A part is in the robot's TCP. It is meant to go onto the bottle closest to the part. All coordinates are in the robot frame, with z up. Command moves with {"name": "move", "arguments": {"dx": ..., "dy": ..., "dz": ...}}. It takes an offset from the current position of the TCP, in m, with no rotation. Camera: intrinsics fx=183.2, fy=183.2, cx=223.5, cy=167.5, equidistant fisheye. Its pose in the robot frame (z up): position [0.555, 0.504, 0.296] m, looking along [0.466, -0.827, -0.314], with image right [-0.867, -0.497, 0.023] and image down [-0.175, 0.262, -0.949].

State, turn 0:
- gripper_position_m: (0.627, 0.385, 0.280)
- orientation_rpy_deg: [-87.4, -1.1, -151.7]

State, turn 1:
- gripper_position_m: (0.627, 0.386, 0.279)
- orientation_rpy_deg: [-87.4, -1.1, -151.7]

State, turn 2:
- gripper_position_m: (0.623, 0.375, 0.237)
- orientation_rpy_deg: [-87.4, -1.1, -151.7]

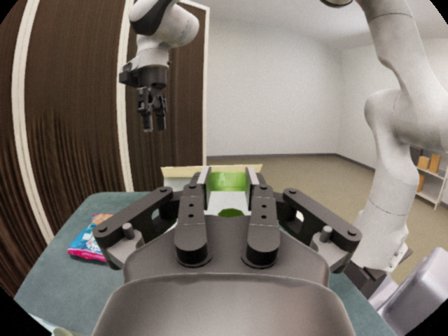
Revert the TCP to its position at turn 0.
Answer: {"name": "move", "arguments": {"dx": 0.004, "dy": 0.010, "dz": 0.043}}
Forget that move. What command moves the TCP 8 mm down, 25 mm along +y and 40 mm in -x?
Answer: {"name": "move", "arguments": {"dx": -0.040, "dy": 0.025, "dz": -0.008}}
